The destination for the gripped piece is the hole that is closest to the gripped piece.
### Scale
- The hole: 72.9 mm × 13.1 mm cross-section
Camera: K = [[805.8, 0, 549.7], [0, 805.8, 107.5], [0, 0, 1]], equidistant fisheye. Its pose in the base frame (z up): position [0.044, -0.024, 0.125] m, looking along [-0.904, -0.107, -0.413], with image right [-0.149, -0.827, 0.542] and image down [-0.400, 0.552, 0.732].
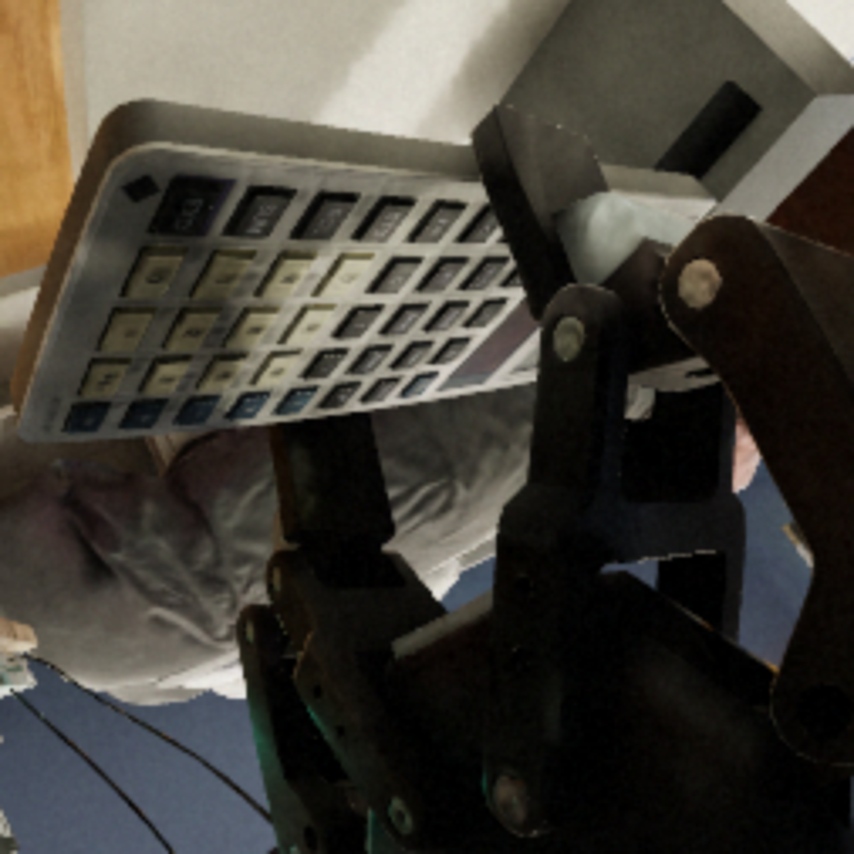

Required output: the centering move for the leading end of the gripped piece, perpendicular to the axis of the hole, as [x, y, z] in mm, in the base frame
[6.0, -7.6, -19.0]
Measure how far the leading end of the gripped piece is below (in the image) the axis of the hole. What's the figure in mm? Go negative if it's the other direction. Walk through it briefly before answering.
Leading end at (611, 284), hole at (666, 185)
Gap along the axis ≈ 36.2 mm
Pushed straight in, it lands at (684, 257)
Its miss has a component of 74.9 px down in the image
Scale that way ≈ 3.52 px/mm
Offset = 74.9 / 3.52 = 21.3 mm
So: 21.3
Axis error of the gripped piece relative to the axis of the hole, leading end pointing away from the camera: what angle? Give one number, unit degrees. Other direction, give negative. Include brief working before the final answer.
If it were straight, the gripped piece would be seen about 37° from end-on
It's seen about 34° from end-on
Its rear end leans 37 - 34 = 3° towards the camera, so its leading end points away from the camera
So: 3
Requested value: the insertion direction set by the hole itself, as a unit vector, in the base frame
[-0.78, -0.62, 0.00]
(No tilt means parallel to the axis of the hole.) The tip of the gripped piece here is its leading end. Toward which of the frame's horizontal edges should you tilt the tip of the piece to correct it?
Toward the top edge
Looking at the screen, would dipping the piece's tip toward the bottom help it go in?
No
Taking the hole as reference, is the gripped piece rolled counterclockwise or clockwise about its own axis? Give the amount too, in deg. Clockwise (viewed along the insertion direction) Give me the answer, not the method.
counterclockwise, 1 degree
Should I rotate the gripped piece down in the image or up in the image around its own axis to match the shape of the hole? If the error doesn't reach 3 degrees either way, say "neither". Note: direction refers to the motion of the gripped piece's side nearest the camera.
neither
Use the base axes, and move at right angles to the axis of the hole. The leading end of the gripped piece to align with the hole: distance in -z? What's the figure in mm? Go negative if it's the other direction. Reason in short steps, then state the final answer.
Move down in the image ≈ -21.3 mm, along [-0.26, 0.33, 0.91]
Move away from the camera ≈ -0.9 mm, along [-0.56, 0.71, -0.42]
z: -21.3 × 0.91 + -0.9 × -0.42 = -19.0 mm
So: 19.0
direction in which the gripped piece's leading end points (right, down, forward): [0.62, 0.13, 0.77]
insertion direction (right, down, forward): [0.63, -0.03, 0.78]
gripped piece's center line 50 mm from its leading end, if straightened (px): (467, 332)
